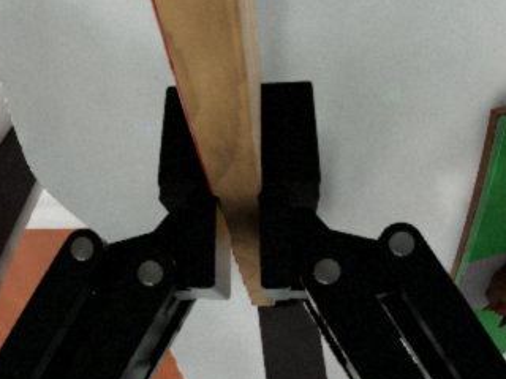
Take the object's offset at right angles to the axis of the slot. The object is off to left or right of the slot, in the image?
Left
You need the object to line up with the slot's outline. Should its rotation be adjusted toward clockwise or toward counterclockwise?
It should be adjusted toward counterclockwise.
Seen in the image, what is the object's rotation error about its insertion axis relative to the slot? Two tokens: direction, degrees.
clockwise 6
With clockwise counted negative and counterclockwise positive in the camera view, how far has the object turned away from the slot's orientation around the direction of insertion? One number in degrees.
-6°
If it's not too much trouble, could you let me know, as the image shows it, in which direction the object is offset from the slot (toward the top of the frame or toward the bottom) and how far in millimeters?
Toward the bottom of the frame, 1.2 mm
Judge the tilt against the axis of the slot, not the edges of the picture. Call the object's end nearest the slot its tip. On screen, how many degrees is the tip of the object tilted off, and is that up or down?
3°, down
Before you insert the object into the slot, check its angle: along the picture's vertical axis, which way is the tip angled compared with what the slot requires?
Down
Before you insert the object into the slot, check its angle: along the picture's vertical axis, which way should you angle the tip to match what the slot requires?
Up
